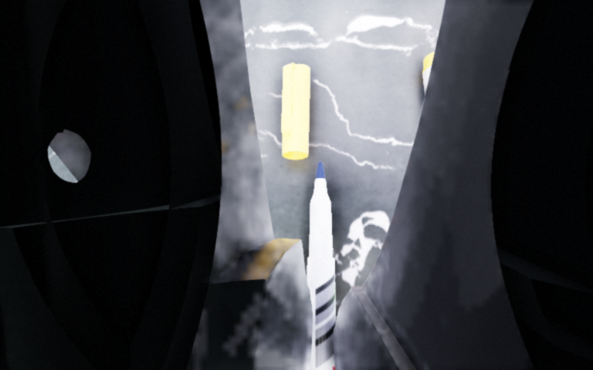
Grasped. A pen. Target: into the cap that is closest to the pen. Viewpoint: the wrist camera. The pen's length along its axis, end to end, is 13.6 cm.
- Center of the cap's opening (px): [295, 155]
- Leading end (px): [320, 161]
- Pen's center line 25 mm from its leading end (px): [320, 224]
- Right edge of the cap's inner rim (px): [306, 155]
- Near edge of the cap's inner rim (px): [294, 151]
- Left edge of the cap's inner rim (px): [283, 155]
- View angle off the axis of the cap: 70°
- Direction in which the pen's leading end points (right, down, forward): [0.02, -0.97, 0.24]
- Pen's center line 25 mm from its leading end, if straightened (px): [320, 224]
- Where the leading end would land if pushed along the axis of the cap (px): [320, 153]

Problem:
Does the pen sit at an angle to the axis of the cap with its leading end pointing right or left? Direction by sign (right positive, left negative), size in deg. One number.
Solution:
0

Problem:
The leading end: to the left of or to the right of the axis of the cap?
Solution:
Right

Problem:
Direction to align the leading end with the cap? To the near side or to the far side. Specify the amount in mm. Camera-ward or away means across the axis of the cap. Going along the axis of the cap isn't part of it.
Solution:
2.3 mm to the far side

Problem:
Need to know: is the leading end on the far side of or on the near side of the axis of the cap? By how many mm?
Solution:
2.3 mm to the near side
